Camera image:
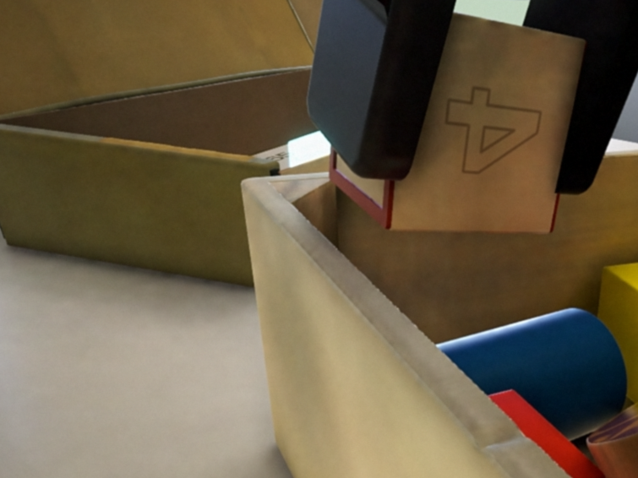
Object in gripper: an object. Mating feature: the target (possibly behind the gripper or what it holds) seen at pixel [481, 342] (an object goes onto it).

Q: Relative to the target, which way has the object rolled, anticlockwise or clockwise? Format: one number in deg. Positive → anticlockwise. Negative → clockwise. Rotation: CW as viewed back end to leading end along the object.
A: -7
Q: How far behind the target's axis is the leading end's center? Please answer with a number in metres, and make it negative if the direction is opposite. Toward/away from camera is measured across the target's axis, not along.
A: -0.010
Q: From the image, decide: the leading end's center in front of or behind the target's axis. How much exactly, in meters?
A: in front, 0.010 m
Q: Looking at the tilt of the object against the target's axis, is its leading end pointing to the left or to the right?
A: left
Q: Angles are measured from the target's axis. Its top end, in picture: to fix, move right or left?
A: left
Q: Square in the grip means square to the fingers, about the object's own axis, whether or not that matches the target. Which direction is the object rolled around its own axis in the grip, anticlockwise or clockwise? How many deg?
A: clockwise, 7 deg
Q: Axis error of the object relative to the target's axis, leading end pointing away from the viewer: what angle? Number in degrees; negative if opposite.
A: -2
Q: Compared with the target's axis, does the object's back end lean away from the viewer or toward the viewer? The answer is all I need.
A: away
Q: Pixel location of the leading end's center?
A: (438, 206)
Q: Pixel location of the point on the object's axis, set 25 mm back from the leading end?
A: (458, 46)
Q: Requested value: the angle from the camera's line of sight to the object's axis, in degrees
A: 76 deg
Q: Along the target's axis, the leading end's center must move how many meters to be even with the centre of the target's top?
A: 0.031 m
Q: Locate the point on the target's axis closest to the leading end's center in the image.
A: (486, 193)
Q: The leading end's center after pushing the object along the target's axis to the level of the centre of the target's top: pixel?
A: (438, 364)
